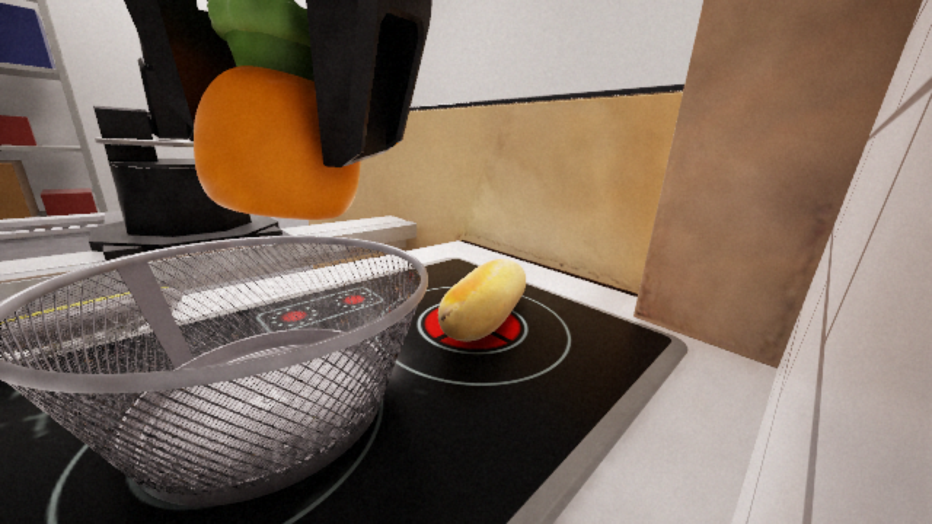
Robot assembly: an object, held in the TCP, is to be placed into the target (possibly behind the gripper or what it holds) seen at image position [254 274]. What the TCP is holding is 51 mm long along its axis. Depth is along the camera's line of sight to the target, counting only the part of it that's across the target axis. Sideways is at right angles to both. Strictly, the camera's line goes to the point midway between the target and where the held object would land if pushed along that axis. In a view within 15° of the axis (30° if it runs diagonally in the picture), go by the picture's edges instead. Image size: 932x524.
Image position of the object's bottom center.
(282, 212)
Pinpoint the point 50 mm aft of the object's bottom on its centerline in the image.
(292, 19)
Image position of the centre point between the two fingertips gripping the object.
(294, 143)
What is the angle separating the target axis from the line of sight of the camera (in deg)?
71°
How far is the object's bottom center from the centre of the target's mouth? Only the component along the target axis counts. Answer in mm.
27 mm
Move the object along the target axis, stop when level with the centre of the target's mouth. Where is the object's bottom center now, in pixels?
(293, 297)
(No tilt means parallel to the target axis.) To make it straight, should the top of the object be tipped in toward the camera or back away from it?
It should be tipped 2 degrees in toward the camera.
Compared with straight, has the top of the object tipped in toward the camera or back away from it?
It has tipped 2 degrees back away from the camera.
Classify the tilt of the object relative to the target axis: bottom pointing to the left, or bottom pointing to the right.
left
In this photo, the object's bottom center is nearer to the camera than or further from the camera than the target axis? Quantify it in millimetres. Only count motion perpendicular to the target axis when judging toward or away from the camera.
nearer, 27 mm
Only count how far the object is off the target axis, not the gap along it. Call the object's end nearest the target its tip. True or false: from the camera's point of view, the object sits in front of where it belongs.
True
